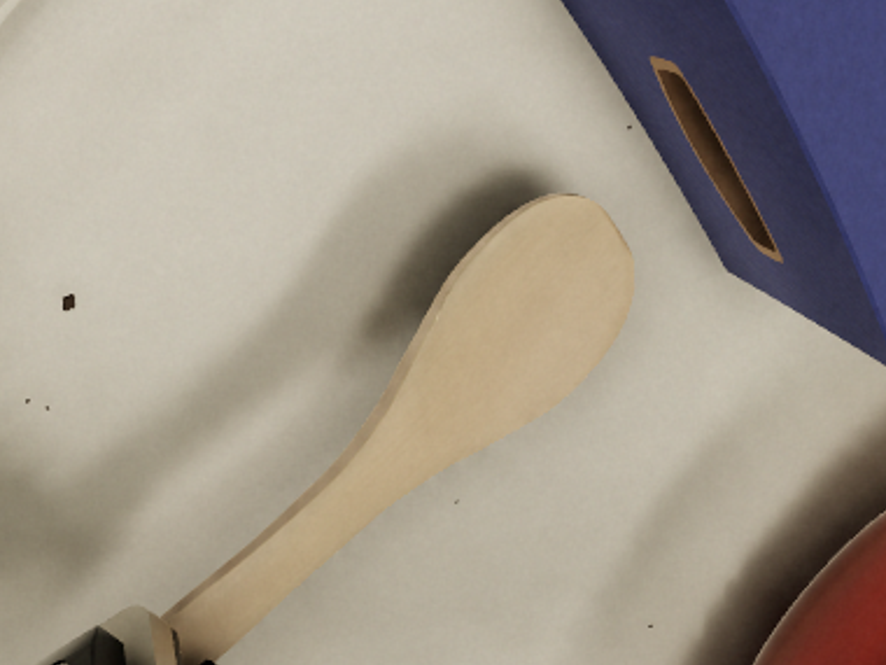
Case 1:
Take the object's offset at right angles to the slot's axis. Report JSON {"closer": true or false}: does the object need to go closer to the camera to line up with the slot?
{"closer": true}
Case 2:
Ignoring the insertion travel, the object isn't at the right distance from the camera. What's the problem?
It's too far from the camera.
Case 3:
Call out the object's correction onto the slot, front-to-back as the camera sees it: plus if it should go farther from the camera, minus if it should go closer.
-3.2 mm
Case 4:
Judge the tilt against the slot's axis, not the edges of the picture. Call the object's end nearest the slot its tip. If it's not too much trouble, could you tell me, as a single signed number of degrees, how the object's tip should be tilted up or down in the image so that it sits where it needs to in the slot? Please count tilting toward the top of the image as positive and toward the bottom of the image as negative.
-4.1°
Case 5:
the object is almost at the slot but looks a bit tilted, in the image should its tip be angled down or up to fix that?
its tip should be angled down.
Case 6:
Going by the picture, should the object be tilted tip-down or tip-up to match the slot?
tip-down
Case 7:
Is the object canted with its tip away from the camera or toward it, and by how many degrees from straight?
Tip away from the camera, 6.2°
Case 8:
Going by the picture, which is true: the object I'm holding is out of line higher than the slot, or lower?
higher
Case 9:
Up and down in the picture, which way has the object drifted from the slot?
Up
